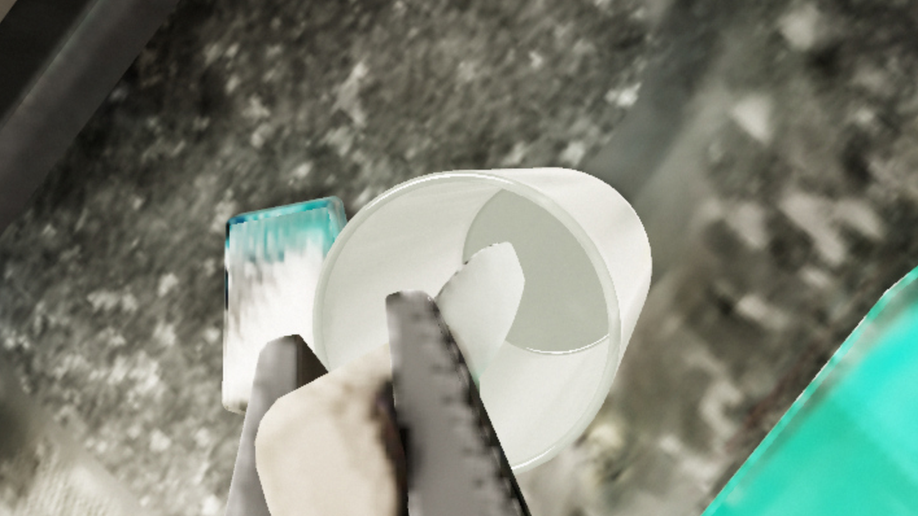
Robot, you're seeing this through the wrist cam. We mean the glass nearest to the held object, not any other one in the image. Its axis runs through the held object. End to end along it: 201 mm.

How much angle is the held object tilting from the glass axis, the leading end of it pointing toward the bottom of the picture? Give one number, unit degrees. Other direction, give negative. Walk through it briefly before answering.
Leading end at (515,262)
50 mm back along its center line: (494,278)
If it were straight, that would be at (465,289)
The difference has a component of 12.3 px toward the top of the picture
At about 5.71 px/mm, that's 12.3 / 5.71 = 2.2 mm
Its tail end leans asin(2.2 / 50) = 3° that way, so its leading end points toward the bottom of the picture
=> 3
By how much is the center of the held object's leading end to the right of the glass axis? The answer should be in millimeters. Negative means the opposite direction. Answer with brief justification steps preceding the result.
Leading end at (515,262), glass at (461,327)
Gap along the axis ≈ 1.7 mm
Pushed straight in, it lands at (517,262)
Its miss has a component of 55.6 px to the right
Scale that way ≈ 4.64 px/mm
Offset = 55.6 / 4.64 = 12.0 mm
=> 12.0
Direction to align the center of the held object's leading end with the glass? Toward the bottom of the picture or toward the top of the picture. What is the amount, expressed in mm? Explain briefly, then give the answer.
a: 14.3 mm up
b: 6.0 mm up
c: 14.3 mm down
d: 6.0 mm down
Leading end at (515,262), glass at (461,327)
Gap along the axis ≈ 1.7 mm
Pushed straight in, it lands at (517,262)
Its miss has a component of 67.2 px toward the top of the picture
Scale that way ≈ 4.71 px/mm
Offset = 67.2 / 4.71 = 14.3 mm
=> c
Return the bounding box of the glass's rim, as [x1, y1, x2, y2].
[323, 182, 607, 472]
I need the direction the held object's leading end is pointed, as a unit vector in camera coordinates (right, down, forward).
[0.13, 0.01, 0.99]
